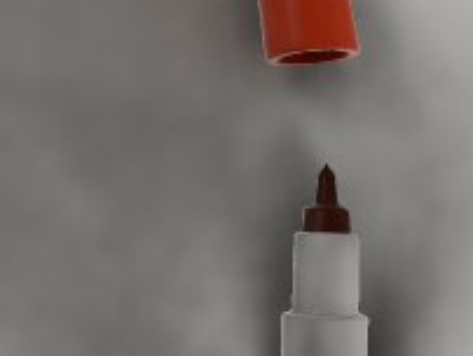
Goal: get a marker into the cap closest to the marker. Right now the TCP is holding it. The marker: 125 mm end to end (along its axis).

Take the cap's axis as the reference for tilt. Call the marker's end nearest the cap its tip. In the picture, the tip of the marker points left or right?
right

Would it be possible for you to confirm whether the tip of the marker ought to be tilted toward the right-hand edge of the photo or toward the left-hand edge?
It ought to be tilted toward the left-hand edge.

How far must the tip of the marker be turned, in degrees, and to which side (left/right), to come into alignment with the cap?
7 degrees, left
